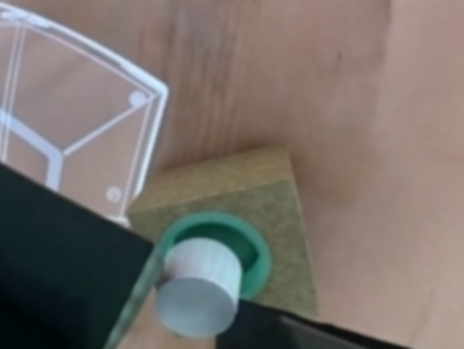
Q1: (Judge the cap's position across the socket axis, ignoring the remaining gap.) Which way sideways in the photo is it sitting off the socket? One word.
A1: left
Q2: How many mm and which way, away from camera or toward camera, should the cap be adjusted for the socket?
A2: 1.8 mm toward the camera.
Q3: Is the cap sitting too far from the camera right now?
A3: Yes
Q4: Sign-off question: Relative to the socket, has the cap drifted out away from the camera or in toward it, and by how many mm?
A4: Out away from the camera, 1.8 mm
